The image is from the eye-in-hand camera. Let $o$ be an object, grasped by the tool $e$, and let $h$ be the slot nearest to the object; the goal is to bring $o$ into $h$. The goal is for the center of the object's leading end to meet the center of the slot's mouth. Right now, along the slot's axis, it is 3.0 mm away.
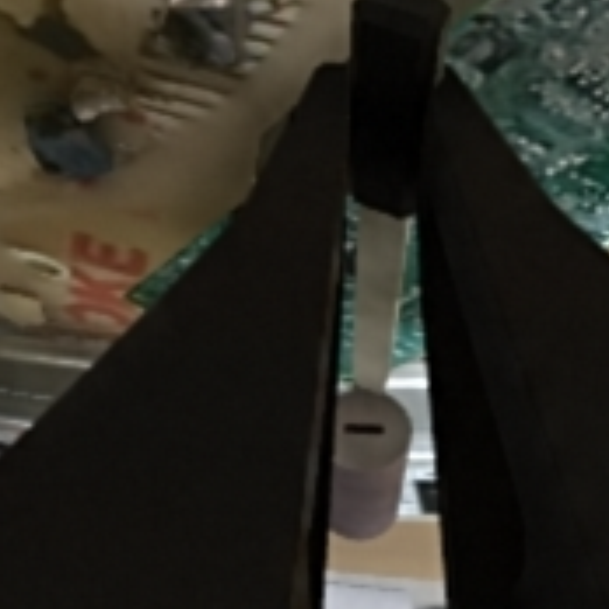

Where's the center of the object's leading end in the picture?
(369, 389)
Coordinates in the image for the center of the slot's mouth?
(364, 429)
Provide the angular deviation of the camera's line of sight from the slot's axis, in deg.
22
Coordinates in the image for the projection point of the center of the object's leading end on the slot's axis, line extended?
(364, 423)
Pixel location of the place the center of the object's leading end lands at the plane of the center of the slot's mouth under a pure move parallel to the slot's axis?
(368, 395)
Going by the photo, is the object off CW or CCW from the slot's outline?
It's off 20° CW.
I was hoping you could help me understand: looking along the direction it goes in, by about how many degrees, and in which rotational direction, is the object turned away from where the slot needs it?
20° clockwise
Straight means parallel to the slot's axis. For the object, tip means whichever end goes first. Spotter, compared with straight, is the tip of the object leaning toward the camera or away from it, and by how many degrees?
Away from the camera, 5°
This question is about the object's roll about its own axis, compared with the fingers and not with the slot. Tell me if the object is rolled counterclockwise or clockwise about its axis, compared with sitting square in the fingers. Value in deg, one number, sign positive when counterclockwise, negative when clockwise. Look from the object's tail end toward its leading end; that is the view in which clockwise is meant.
-24
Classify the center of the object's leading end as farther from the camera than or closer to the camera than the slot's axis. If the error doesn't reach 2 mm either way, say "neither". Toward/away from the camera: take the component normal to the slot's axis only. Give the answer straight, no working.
Farther
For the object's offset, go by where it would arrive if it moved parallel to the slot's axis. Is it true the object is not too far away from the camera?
No
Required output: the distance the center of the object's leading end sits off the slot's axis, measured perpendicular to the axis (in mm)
7
